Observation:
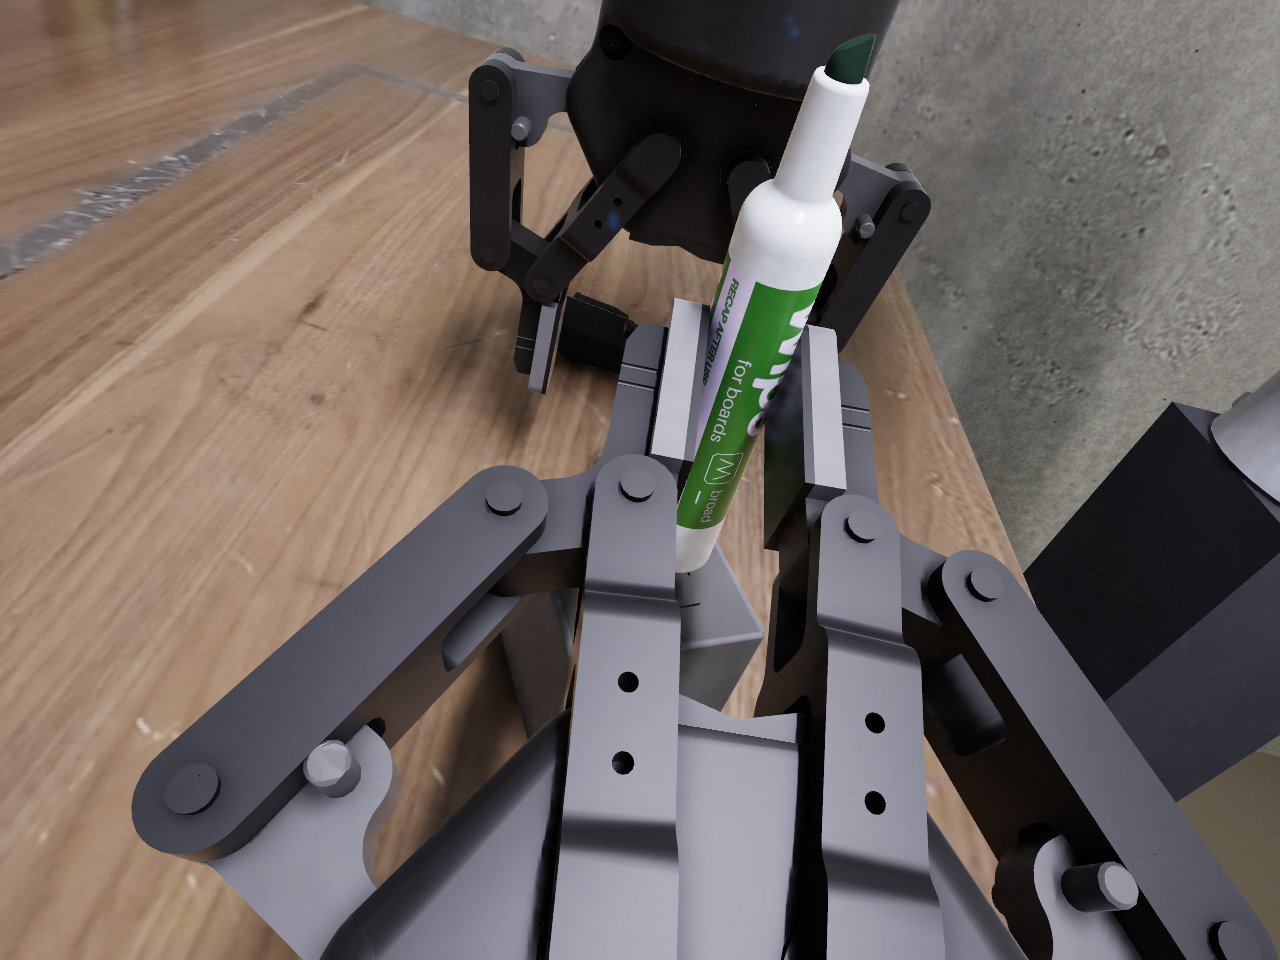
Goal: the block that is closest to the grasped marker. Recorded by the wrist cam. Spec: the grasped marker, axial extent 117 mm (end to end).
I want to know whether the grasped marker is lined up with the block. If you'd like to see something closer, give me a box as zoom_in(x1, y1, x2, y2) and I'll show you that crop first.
zoom_in(360, 320, 940, 900)
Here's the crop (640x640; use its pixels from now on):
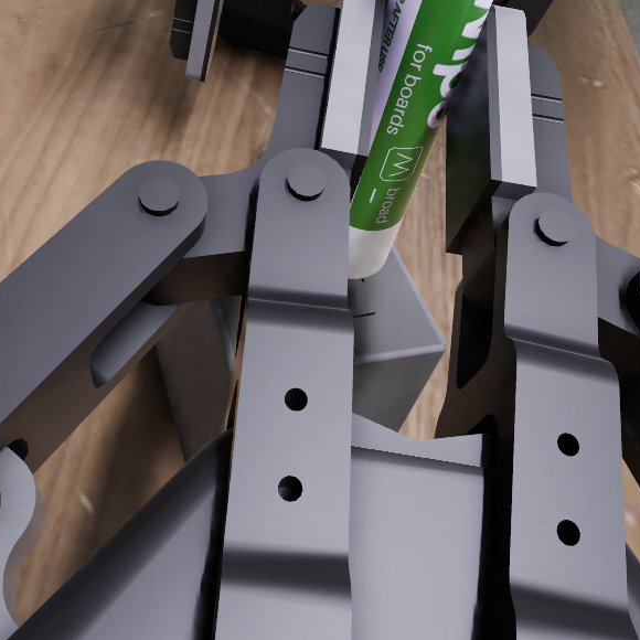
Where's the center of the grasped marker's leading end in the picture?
x=348, y=245
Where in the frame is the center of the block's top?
x=309, y=273
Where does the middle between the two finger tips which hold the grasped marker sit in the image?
x=417, y=59
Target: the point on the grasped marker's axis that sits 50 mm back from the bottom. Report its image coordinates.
x=404, y=87
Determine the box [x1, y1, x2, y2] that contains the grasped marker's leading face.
[308, 213, 386, 279]
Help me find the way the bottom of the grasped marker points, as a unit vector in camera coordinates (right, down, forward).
[-0.17, 0.63, 0.76]
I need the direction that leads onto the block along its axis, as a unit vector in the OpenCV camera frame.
[-0.24, 0.74, 0.63]
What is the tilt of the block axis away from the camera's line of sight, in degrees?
44 degrees
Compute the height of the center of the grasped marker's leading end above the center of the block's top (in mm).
17.0 mm
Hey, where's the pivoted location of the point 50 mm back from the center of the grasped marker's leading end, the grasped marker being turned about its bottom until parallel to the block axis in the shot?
x=420, y=63
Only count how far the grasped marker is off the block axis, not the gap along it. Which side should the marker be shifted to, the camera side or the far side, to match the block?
The far side, 4.1 mm.
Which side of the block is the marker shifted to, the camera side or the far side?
The camera side, 4.1 mm.
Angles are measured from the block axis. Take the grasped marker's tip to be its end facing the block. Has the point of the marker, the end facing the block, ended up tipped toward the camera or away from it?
Away from it
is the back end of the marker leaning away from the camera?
no
